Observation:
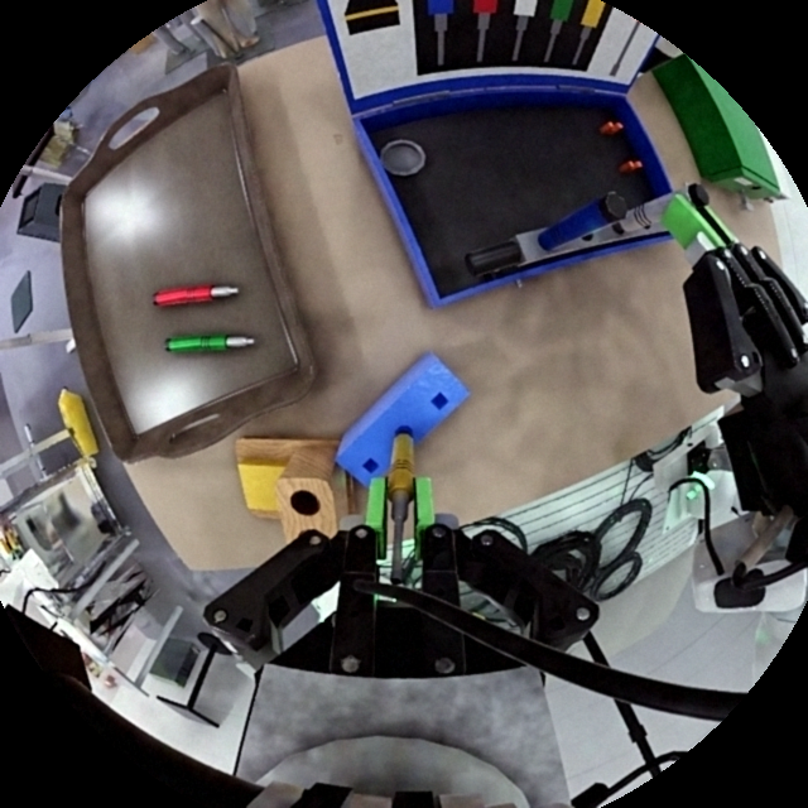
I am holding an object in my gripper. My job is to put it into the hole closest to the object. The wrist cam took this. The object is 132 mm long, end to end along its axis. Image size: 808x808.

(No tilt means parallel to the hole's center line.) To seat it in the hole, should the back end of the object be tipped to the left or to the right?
right

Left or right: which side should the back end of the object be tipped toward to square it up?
Right
